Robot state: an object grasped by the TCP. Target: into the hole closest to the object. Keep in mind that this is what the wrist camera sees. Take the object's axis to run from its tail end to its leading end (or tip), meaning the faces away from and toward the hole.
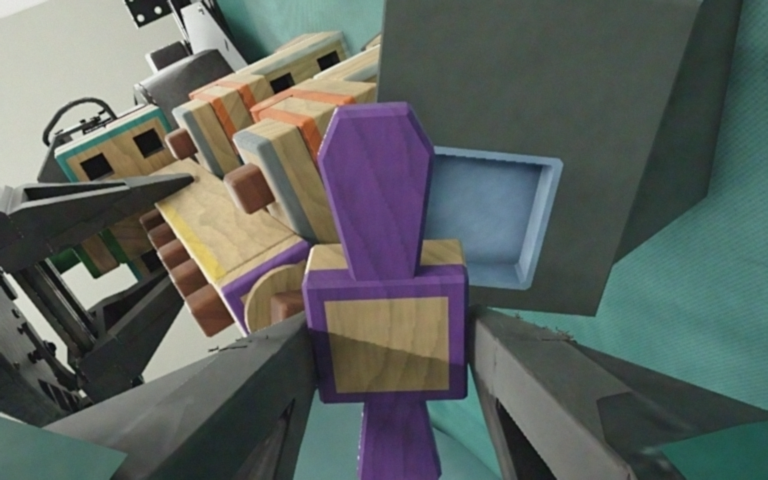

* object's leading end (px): (390, 301)
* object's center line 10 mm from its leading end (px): (389, 329)
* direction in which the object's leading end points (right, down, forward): [0.02, -0.50, 0.87]
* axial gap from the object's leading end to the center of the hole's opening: 24 mm
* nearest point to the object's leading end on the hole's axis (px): (484, 274)
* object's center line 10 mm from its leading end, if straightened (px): (389, 329)

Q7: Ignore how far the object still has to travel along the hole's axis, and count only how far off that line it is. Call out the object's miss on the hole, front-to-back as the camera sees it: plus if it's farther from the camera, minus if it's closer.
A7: +5 mm

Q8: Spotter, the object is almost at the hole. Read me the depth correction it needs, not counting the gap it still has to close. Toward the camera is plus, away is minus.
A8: +5 mm

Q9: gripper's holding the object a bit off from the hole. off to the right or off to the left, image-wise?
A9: to the left

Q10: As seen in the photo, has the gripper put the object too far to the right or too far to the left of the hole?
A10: It has put it too far to the left.

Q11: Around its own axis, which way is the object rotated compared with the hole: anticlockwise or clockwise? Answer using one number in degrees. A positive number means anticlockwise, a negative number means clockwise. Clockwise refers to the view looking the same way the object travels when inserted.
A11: 9.2

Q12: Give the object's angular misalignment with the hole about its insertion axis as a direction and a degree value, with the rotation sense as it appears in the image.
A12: anticlockwise 9.2 deg

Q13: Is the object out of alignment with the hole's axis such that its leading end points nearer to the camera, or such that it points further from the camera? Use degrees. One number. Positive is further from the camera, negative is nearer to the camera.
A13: -0.1

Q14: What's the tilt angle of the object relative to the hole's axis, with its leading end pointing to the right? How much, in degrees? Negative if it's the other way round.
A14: 0.2
